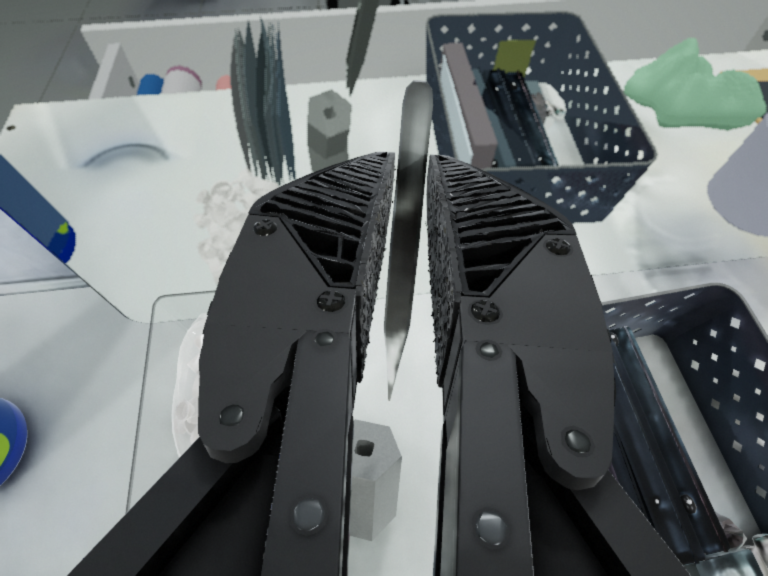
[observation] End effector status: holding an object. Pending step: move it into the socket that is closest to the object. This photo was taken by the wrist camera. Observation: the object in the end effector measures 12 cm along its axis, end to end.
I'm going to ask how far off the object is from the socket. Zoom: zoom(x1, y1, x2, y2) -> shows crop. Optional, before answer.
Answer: zoom(300, 330, 460, 490)
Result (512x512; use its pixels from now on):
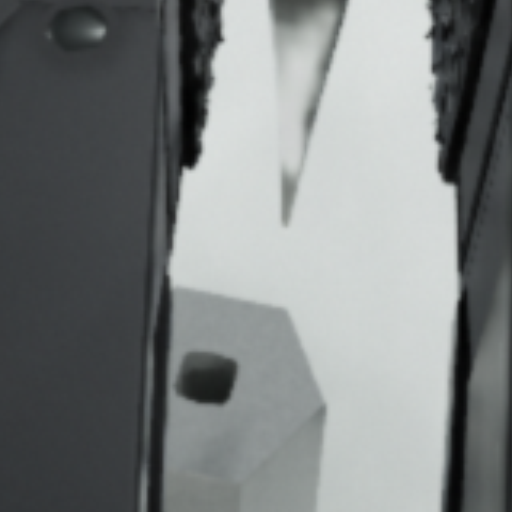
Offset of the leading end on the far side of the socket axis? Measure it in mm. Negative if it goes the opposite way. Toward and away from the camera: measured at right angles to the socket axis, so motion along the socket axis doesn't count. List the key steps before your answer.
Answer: Leading end at (289, 208), socket at (206, 377)
Gap along the axis ≈ 32.0 mm
Pushed straight in, it lands at (277, 368)
Its miss has a component of 13.3 px away from the camera
Scale that way ≈ 5.92 px/mm
Offset = 13.3 / 5.92 = 2.2 mm
Final answer: 2.2
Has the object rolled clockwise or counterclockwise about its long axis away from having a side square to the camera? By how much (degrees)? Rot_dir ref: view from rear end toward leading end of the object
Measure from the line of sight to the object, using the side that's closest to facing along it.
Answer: 7° clockwise
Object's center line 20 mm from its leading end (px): (300, 91)
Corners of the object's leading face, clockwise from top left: (289, 190), (298, 192), (289, 228), (280, 226)
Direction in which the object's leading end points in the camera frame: [-0.06, 0.85, 0.53]
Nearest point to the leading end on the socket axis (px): (211, 217)
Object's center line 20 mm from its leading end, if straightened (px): (298, 93)
